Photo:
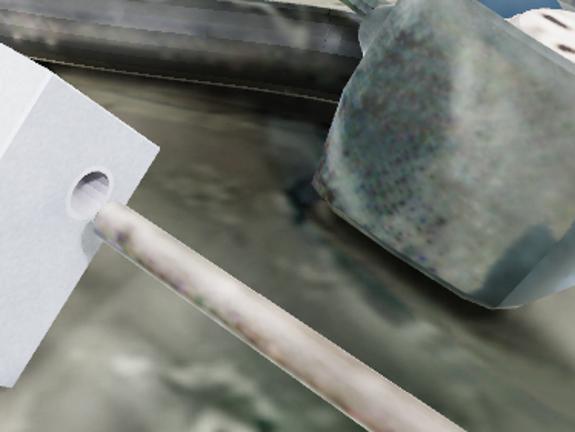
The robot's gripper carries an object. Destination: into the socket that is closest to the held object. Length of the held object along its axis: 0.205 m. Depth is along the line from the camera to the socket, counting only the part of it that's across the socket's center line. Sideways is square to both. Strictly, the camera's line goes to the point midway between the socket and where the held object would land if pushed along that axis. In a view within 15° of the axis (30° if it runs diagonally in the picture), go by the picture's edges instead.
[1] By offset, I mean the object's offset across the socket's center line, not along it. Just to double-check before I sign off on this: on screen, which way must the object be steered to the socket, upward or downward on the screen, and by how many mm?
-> Upward, 2.0 mm
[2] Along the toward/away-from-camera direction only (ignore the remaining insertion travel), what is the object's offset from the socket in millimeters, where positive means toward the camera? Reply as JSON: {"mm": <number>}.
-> {"mm": 3.7}
